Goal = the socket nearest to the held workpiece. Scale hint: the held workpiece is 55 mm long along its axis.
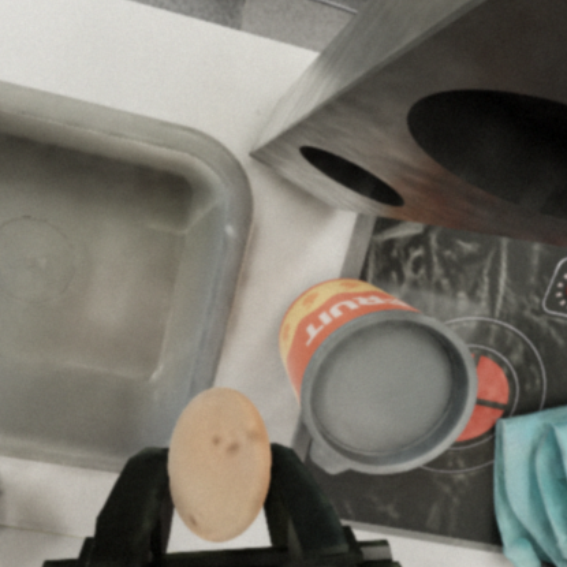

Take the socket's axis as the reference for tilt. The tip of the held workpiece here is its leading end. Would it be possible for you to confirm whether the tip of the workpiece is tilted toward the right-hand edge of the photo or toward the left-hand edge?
It is tilted toward the left-hand edge.

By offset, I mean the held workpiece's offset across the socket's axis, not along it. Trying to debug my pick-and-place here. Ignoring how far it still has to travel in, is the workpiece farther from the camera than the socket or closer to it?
Farther
